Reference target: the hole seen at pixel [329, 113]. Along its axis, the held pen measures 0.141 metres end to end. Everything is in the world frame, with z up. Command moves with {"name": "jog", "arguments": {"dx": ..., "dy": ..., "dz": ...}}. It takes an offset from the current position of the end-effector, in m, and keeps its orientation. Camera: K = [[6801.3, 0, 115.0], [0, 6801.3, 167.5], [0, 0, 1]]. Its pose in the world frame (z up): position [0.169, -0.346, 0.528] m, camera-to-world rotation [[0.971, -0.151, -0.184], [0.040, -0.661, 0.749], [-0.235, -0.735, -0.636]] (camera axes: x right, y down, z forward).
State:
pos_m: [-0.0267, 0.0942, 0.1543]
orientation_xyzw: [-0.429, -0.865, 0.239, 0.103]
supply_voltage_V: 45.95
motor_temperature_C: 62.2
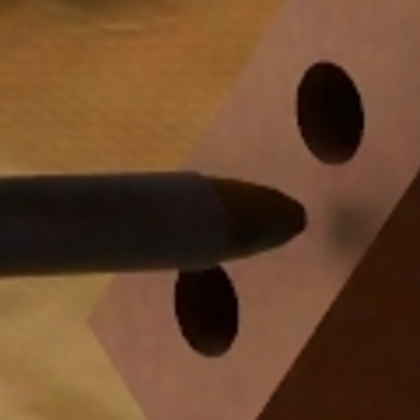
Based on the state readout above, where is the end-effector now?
[-0.0267, 0.0942, 0.1543]

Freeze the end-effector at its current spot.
{"name": "jog", "arguments": {"dx": 0.0000, "dy": 0.0000, "dz": 0.0000}}

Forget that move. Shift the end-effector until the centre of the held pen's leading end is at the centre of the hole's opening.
{"name": "jog", "arguments": {"dx": 0.0044, "dy": 0.0068, "dz": 0.0070}}
